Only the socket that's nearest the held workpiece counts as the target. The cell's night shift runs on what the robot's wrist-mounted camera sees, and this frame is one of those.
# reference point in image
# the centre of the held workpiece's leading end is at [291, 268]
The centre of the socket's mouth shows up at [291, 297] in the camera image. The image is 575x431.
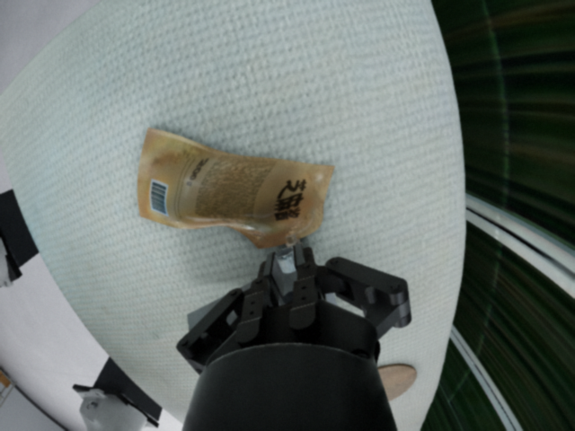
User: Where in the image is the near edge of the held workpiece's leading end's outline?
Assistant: [293, 272]
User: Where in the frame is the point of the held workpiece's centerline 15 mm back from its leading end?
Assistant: [284, 252]
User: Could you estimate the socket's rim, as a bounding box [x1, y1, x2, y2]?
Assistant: [282, 290, 301, 304]
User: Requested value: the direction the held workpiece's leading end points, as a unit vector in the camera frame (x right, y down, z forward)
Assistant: [0.35, 0.91, 0.23]
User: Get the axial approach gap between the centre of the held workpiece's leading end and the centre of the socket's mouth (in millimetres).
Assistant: 26.9 mm
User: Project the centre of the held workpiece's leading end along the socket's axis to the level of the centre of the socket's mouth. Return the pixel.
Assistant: [301, 293]
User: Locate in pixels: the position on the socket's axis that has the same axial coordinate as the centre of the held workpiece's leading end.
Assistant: [281, 273]
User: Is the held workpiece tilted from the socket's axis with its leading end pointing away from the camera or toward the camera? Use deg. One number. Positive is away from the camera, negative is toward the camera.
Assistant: -6.8
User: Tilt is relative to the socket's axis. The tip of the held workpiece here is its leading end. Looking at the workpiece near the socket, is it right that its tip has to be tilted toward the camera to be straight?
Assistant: No
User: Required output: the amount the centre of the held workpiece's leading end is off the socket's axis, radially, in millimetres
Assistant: 9.2 mm
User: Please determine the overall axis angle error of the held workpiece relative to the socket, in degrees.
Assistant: 6.8 deg
